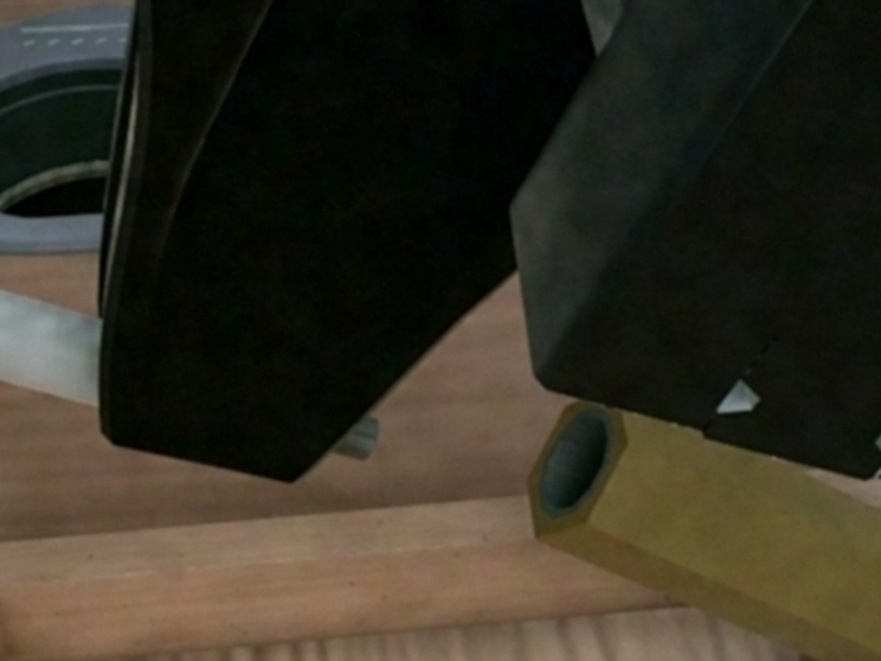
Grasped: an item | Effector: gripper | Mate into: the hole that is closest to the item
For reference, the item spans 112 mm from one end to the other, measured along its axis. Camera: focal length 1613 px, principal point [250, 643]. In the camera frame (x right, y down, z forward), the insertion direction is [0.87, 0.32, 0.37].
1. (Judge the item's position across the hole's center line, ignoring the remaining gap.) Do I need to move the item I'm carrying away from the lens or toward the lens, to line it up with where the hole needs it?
I need to move it toward the lens.
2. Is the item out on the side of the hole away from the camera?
Yes
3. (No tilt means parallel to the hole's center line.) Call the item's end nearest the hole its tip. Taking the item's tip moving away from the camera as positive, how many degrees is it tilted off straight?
-6°
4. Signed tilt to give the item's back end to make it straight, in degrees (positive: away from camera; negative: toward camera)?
-6°
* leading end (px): [371, 439]
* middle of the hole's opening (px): [574, 462]
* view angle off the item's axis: 74°
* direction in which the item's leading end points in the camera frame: [0.94, 0.23, 0.24]
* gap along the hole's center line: 18 mm
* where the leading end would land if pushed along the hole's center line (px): [513, 501]
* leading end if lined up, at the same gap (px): [427, 396]
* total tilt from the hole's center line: 10°
